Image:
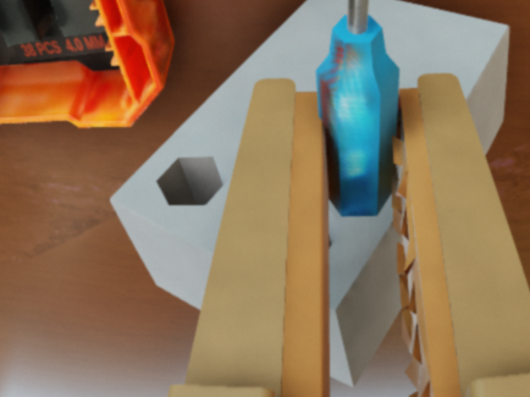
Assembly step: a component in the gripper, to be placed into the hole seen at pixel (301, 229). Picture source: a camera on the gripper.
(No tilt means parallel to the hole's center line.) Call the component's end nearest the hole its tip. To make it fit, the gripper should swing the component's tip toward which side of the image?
Right

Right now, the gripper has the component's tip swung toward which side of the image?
Left

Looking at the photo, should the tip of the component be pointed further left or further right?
It should be pointed further right.

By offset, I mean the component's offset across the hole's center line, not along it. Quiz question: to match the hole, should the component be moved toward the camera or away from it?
Away from it

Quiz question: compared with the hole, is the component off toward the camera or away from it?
Toward it

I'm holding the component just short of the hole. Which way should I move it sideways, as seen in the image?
Left.

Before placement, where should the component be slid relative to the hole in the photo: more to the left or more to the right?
It should be slid more to the left.

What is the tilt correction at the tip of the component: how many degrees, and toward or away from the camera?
4.2° toward the camera

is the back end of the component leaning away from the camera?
no
